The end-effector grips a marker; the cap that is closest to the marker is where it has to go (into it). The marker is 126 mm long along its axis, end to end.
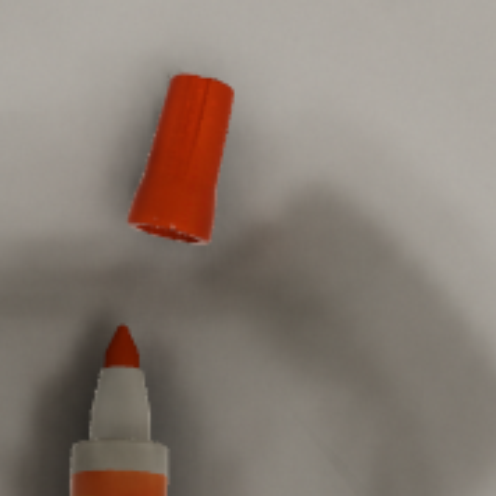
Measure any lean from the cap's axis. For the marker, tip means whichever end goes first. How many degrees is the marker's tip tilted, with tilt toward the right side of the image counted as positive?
-11.7°
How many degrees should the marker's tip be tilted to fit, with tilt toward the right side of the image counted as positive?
11.7°
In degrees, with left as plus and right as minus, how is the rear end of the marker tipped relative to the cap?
-11.7°
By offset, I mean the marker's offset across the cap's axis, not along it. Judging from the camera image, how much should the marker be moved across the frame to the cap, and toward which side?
4.0 mm toward the right
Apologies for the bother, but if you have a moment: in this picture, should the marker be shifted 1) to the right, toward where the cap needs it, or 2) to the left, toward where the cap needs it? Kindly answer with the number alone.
1
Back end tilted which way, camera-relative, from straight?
Toward the camera.
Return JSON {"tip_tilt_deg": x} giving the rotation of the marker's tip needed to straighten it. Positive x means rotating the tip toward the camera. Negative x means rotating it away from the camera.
{"tip_tilt_deg": 14.9}
